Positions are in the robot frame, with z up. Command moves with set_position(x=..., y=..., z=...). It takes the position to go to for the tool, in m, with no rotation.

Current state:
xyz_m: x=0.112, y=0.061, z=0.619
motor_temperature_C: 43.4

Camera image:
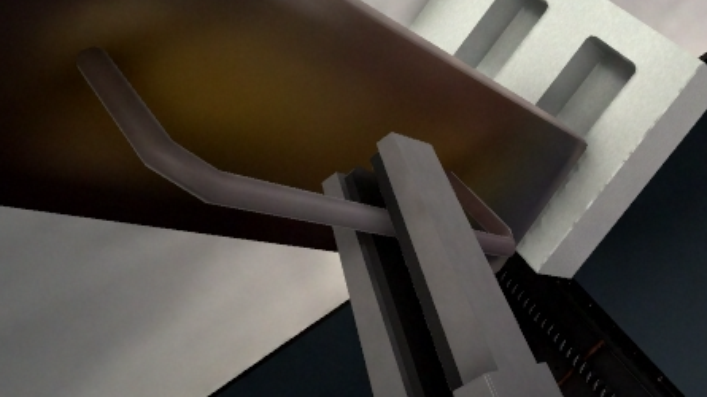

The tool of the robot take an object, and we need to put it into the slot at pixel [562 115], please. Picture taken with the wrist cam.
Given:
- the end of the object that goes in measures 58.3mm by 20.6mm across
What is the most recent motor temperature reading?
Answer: 43.4 C
